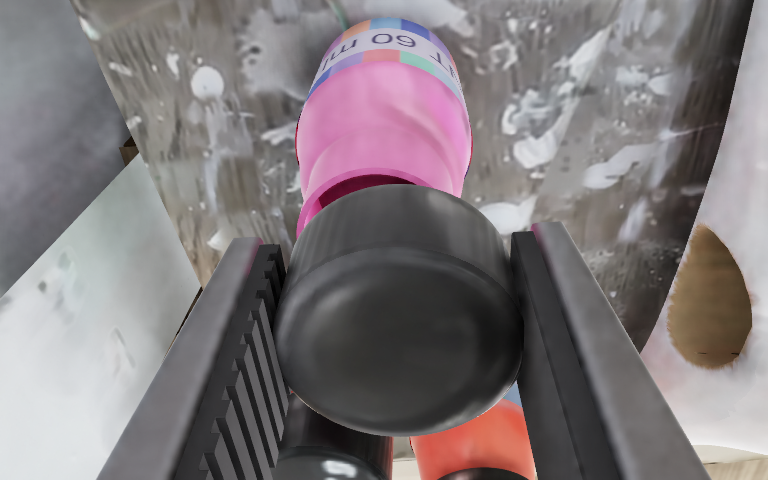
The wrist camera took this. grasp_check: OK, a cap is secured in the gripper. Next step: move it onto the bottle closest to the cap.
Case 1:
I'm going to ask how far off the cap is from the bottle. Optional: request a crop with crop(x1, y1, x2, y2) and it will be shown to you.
crop(250, 50, 660, 460)
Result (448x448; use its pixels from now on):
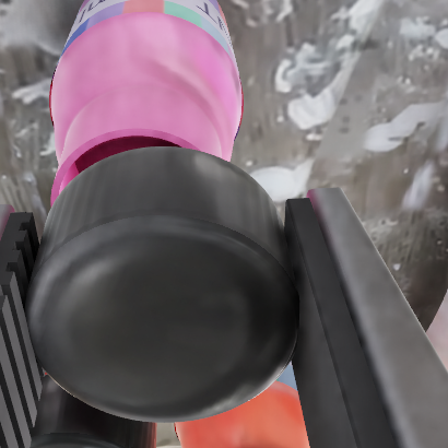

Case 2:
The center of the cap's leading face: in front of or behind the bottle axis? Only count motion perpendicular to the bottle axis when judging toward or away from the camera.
behind

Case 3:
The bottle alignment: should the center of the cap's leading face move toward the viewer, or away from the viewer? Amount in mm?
toward, 1.5 mm

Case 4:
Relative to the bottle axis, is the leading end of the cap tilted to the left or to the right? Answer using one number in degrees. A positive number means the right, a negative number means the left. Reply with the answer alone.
0.2

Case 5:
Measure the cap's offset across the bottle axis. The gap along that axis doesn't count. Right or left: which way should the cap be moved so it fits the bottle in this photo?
left

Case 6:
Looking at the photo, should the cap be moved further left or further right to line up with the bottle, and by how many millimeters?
Further left, 4.0 mm

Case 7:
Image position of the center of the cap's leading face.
[163, 252]

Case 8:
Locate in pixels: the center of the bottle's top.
[138, 208]

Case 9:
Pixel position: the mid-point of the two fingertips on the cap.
[162, 263]

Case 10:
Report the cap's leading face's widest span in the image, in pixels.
242 px

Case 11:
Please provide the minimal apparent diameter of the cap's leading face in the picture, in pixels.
195 px

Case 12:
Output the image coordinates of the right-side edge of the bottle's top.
[228, 211]

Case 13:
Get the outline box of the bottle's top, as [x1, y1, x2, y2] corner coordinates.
[51, 128, 228, 276]

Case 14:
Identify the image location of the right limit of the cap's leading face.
[284, 257]

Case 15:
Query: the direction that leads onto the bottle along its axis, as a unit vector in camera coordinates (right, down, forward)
[0.03, -0.55, 0.84]

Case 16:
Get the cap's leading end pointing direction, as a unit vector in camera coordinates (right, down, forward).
[0.03, -0.54, 0.84]

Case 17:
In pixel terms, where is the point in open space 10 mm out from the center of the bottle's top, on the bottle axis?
[136, 245]

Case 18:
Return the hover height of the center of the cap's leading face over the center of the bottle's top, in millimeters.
9.3 mm

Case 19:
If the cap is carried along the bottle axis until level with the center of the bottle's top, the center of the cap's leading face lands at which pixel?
[164, 217]
